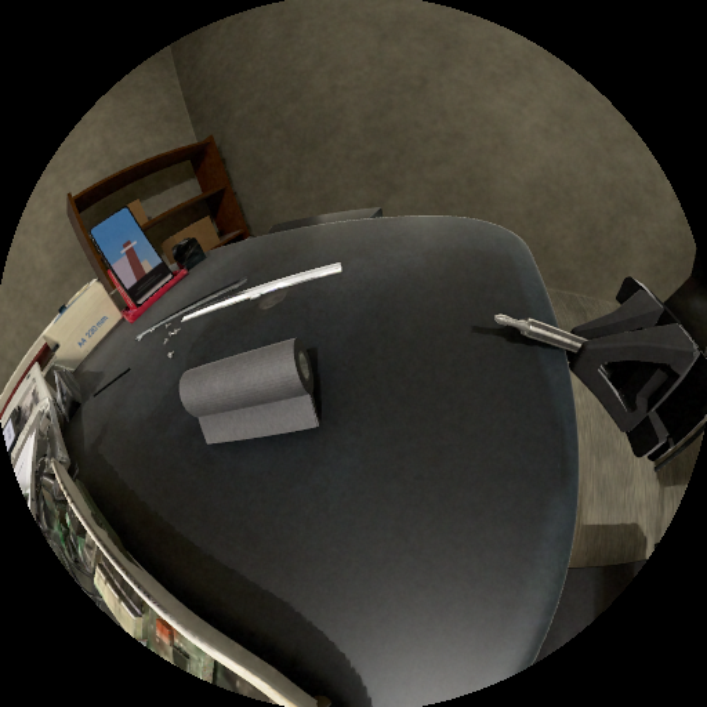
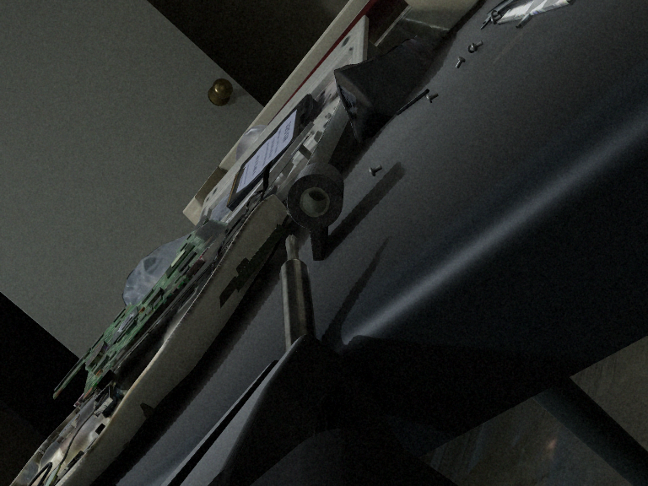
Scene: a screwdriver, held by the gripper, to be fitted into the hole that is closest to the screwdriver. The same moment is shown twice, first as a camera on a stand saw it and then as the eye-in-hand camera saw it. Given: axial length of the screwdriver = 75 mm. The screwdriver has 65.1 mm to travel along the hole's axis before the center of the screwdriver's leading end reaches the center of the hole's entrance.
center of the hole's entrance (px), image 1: (304,365)
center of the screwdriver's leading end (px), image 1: (494,317)
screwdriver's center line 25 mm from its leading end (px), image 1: (544,333)
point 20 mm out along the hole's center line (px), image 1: (364,350)
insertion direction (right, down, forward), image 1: [-0.97, 0.24, 0.06]
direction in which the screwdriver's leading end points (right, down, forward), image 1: [-0.98, -0.18, -0.02]
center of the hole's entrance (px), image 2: (314,202)
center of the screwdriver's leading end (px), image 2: (291,236)
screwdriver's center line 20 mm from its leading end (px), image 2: (295,284)
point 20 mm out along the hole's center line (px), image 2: (311,210)
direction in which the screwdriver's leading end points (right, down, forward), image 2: [-0.08, -0.57, 0.82]
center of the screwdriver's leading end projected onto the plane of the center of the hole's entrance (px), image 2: (305,201)
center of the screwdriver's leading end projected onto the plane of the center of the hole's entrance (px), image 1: (301,365)
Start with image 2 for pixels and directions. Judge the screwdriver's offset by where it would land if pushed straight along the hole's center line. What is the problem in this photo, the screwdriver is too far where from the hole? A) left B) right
A
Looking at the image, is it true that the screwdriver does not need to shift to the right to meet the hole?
No
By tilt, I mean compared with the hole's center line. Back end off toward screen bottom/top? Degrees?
Toward screen bottom, 23.9°
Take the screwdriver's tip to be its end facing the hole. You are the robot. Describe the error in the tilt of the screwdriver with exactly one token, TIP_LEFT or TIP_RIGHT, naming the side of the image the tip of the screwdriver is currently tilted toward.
TIP_LEFT
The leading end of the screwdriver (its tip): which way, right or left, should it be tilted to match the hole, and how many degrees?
Right, 6.4°
